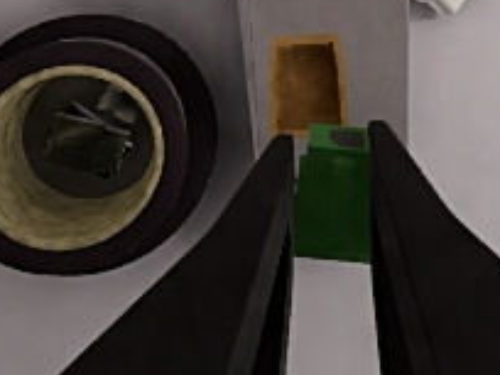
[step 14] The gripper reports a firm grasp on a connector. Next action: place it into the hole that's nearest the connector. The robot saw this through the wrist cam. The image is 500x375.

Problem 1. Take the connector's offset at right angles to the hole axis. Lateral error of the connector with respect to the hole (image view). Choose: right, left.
Right

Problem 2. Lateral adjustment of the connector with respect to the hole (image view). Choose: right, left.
Left
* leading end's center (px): [336, 175]

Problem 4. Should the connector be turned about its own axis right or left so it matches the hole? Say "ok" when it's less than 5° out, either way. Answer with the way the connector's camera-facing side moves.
left

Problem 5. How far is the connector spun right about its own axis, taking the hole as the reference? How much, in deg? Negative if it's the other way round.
9
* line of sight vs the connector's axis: 35°
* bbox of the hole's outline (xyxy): [275, 42, 341, 131]

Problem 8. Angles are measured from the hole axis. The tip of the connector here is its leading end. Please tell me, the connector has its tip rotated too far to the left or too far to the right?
Too far to the right.
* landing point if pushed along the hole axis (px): [321, 86]
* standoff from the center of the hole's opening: 36 mm

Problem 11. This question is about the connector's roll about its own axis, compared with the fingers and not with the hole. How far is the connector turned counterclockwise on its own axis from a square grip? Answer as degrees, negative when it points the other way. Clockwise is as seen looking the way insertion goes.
-8
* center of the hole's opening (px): [307, 87]
